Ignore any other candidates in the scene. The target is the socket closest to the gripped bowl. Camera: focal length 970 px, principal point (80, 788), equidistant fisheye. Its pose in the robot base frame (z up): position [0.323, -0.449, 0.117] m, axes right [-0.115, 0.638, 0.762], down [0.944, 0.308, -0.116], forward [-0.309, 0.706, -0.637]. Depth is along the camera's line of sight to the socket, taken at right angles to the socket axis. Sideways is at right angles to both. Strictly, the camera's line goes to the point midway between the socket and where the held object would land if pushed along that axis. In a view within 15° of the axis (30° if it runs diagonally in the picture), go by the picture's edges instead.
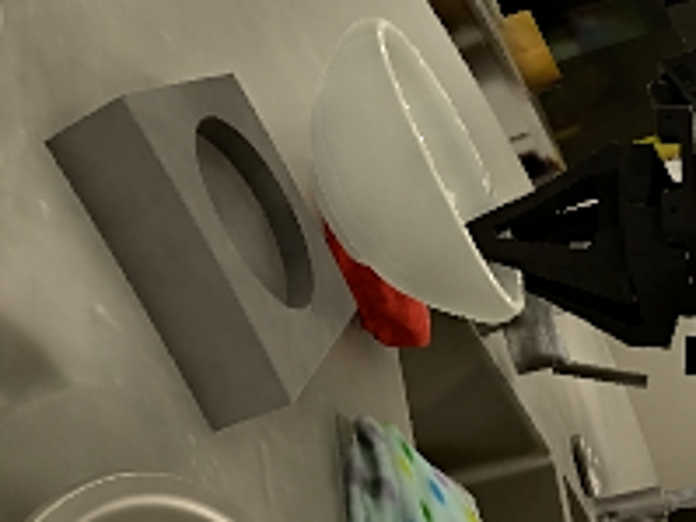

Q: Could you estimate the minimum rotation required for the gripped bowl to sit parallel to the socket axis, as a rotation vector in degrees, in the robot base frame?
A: [-1, 0, 0]
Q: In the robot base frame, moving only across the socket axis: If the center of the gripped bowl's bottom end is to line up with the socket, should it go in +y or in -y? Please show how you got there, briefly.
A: Move down in the image ≈ -11.2 mm, along [0.55, 0.83, 0.00]
Move away from the camera ≈ -17.0 mm, along [-0.83, 0.55, 0.00]
y: -11.2 × 0.83 + -17.0 × 0.55 = -18.6 mm
Answer: -y
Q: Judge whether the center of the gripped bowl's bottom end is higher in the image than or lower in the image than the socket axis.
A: lower
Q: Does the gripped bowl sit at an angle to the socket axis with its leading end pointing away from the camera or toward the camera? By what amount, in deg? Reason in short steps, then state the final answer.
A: If it were straight, the gripped bowl would be seen about 75° from end-on
It's seen about 74° from end-on
Its tail end leans 75 - 74 = 1° toward the camera, so its leading end points away from the camera
Answer: 1° away
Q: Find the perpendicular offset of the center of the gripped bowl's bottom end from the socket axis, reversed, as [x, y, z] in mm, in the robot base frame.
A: [7.9, -18.7, 0.0]
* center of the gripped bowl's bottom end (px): (339, 208)
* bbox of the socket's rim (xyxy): [194, 117, 313, 309]
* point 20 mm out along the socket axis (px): (305, 191)
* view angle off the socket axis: 71°
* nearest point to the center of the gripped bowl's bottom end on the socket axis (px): (315, 186)
